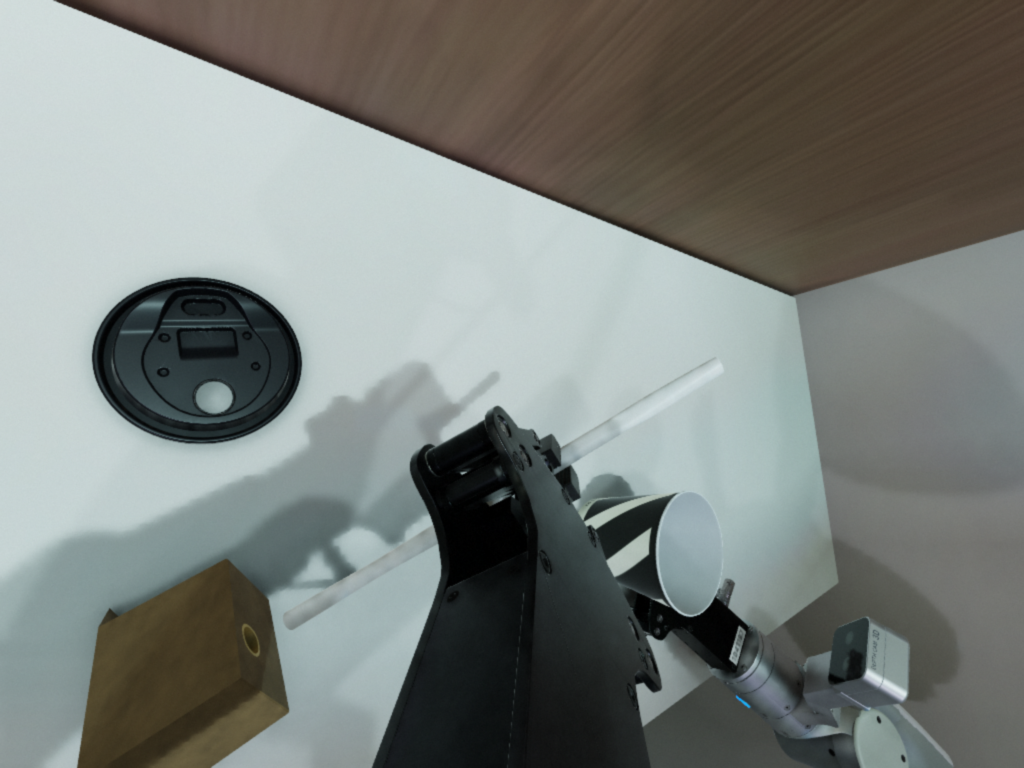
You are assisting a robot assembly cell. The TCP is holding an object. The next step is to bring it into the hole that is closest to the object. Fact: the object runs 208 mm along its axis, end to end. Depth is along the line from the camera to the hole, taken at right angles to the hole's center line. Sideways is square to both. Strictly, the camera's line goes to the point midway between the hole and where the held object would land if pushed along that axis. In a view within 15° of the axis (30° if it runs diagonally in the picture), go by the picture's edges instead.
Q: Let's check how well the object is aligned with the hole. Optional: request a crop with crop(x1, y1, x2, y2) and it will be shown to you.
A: crop(210, 530, 360, 680)
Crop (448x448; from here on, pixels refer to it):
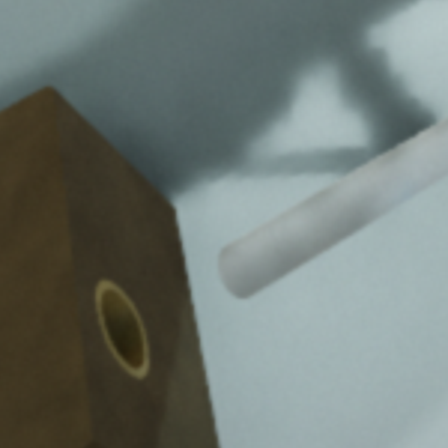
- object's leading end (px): [238, 270]
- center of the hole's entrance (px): [123, 327]
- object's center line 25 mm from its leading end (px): [389, 180]
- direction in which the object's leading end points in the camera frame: [-0.86, 0.52, 0.02]
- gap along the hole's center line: 14.9 mm
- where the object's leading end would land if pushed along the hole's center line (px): [126, 340]
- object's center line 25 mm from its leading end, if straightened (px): [411, 163]

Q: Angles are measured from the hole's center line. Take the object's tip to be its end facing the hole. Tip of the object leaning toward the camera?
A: No

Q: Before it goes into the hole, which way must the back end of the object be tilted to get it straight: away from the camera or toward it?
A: The back end must be tilted 24° away from the camera.

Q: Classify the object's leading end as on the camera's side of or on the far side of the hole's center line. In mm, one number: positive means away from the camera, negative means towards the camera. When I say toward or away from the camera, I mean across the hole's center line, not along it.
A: -0.9

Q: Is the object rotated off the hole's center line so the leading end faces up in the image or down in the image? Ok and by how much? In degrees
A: up, 1°

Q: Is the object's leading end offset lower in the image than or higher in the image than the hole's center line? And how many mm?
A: lower, 1.7 mm

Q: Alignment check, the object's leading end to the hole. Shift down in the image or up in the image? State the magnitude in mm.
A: up, 1.7 mm
